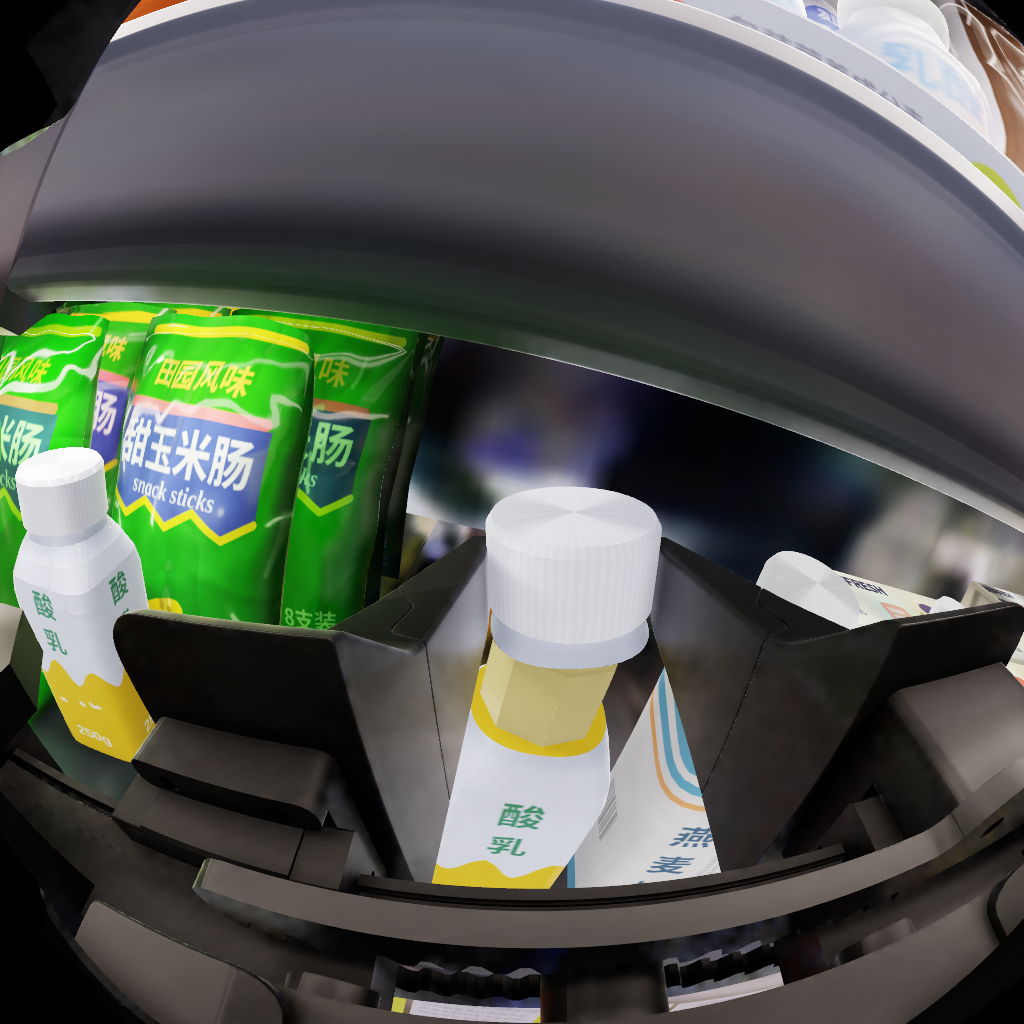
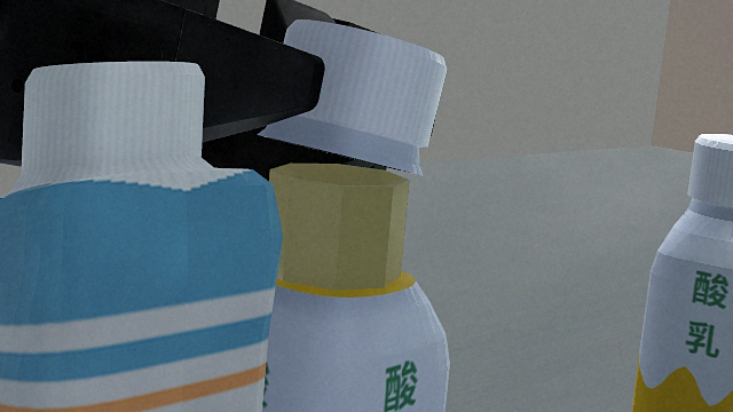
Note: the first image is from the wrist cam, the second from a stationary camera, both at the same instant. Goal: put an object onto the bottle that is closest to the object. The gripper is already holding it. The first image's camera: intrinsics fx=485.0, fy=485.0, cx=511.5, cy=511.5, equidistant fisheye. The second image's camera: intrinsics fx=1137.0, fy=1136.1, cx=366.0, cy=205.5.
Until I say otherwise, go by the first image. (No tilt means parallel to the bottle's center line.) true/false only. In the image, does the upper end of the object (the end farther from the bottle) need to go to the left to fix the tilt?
false

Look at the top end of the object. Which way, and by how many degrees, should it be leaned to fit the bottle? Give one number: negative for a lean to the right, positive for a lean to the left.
-12°
